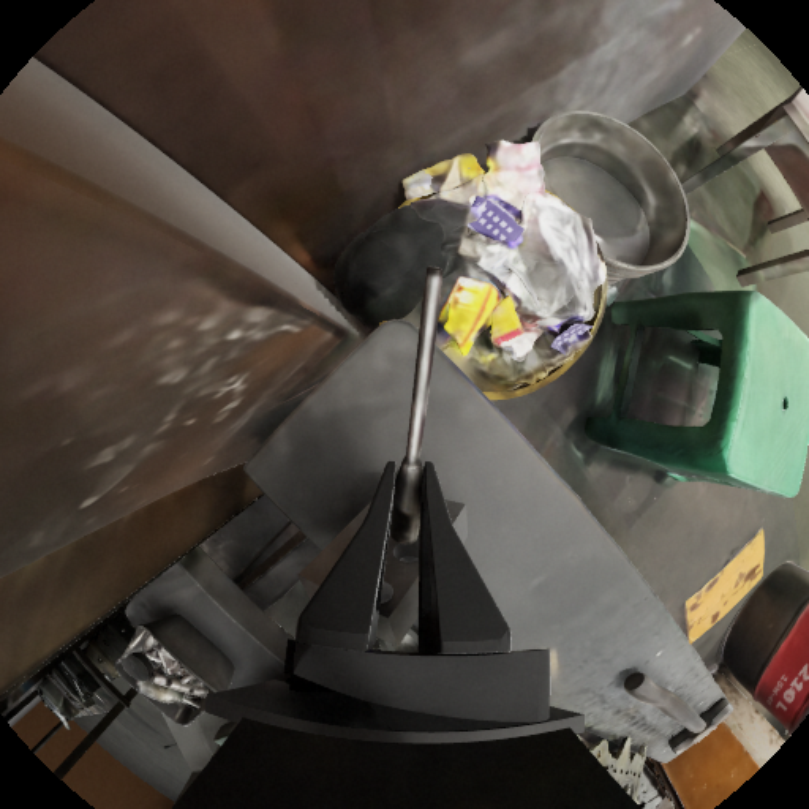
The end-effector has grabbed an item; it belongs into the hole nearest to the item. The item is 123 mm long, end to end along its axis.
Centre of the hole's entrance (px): [407, 552]
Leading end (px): [402, 534]
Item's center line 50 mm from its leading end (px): [413, 456]
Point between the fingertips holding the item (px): [409, 468]
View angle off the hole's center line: 44°
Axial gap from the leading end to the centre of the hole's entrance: 9 mm
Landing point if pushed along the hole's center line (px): [405, 546]

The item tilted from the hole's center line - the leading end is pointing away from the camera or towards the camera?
Away
